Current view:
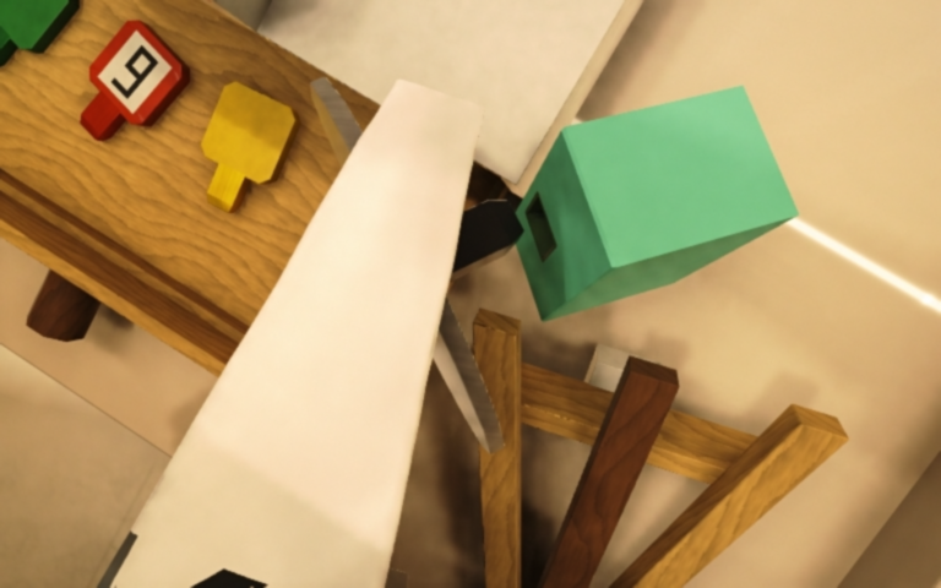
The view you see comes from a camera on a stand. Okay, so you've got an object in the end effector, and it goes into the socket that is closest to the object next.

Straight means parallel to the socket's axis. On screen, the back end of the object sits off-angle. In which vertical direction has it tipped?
Down
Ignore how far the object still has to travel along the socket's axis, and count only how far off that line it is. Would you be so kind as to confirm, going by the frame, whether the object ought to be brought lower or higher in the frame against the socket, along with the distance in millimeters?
Lower, 3.0 mm
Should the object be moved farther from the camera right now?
Yes
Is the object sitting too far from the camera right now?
No
